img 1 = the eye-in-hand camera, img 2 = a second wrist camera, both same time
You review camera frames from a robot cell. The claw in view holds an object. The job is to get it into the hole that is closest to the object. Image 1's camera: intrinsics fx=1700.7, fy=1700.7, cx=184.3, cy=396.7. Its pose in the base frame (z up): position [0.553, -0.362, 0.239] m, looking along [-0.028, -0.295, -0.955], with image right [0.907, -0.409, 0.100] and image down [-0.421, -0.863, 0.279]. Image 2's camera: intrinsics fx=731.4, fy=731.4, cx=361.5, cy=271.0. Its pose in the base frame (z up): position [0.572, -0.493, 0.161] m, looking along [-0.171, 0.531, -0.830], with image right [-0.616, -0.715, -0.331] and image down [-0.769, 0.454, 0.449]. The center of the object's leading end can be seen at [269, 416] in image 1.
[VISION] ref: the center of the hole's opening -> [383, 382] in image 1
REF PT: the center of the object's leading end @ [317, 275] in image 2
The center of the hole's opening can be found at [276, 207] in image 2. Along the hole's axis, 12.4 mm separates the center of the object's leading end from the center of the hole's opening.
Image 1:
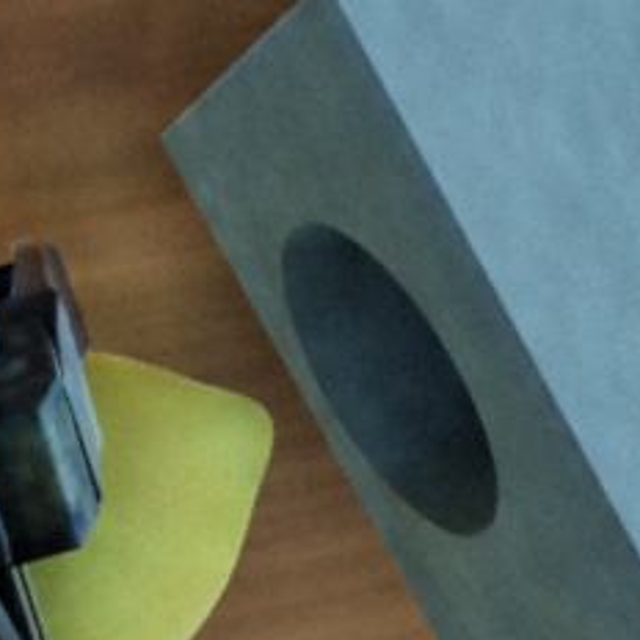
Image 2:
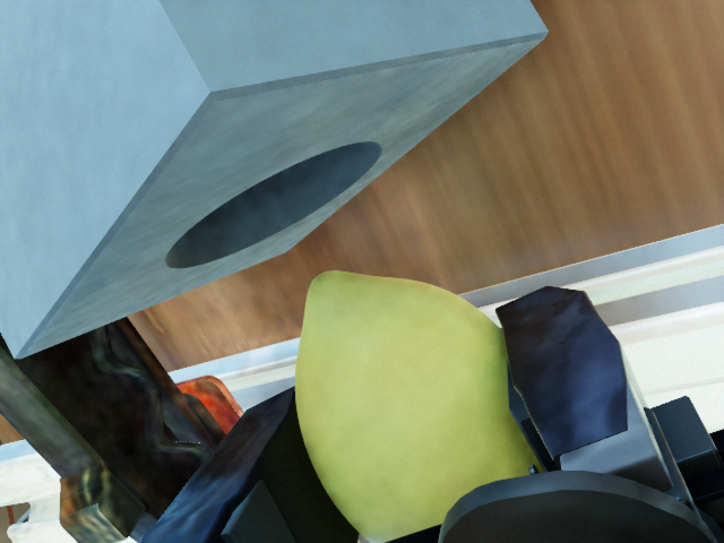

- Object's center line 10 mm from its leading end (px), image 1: [188, 457]
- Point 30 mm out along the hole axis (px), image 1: [154, 519]
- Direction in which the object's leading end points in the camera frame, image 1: [0.89, -0.45, 0.06]
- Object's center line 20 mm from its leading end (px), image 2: [387, 370]
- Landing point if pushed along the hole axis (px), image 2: [281, 211]
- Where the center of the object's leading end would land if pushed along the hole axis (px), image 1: [361, 362]

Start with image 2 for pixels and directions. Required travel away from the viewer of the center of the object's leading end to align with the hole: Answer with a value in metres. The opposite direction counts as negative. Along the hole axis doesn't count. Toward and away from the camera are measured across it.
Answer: -0.0041

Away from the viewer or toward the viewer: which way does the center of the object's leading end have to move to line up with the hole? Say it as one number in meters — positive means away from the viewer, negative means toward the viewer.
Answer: -0.0041

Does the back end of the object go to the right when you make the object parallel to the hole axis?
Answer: No

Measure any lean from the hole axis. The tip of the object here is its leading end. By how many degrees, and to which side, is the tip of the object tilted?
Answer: 7° to the left

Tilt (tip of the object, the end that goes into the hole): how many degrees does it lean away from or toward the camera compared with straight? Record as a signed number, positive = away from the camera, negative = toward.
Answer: -9°
